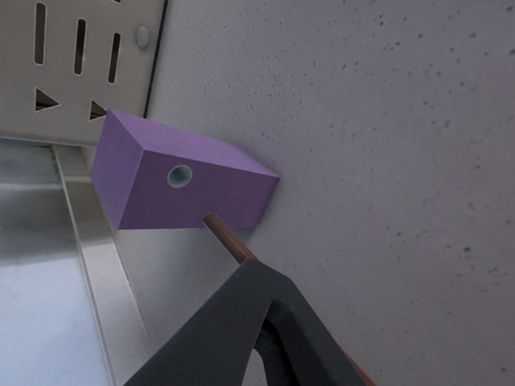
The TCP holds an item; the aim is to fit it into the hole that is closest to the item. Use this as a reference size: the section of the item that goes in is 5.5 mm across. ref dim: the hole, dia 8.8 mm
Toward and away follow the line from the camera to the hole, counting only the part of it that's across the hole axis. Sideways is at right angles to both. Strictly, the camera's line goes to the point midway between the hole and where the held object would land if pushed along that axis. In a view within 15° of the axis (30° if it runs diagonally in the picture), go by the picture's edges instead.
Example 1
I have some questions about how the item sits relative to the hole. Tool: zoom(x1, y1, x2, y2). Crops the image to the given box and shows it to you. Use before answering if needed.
zoom(130, 140, 260, 270)
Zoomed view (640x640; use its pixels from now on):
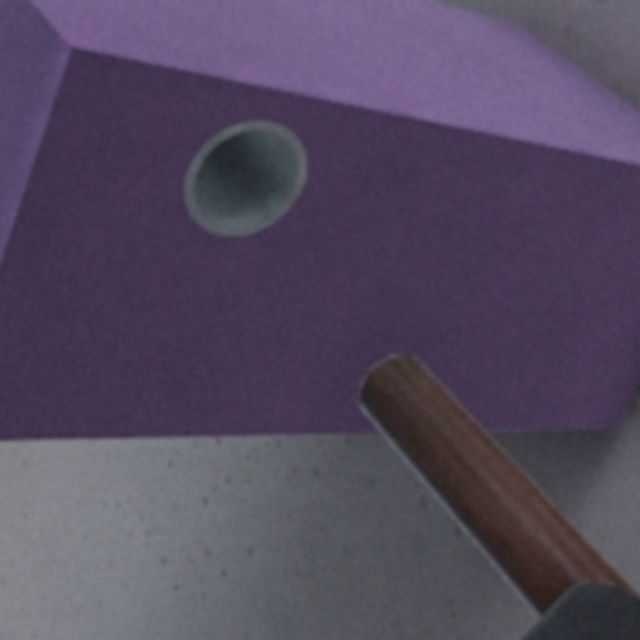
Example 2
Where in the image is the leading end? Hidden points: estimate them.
(382, 375)
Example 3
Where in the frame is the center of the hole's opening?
(247, 179)
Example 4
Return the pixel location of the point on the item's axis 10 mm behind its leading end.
(478, 482)
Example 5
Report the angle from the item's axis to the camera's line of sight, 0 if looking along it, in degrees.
62
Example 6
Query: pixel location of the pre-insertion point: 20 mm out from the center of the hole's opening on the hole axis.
(370, 313)
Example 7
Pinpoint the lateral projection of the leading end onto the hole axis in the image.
(422, 370)
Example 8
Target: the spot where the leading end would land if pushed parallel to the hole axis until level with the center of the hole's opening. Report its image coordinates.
(210, 179)
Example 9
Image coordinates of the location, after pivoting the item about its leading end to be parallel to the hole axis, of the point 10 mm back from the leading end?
(465, 468)
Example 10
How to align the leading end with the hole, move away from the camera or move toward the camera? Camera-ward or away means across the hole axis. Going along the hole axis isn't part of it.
away
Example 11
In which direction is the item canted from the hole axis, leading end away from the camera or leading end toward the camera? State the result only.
toward
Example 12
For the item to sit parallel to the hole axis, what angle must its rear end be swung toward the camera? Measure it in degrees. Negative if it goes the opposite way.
+14
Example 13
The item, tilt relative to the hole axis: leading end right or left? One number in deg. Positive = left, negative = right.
0
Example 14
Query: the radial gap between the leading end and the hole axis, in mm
3.1
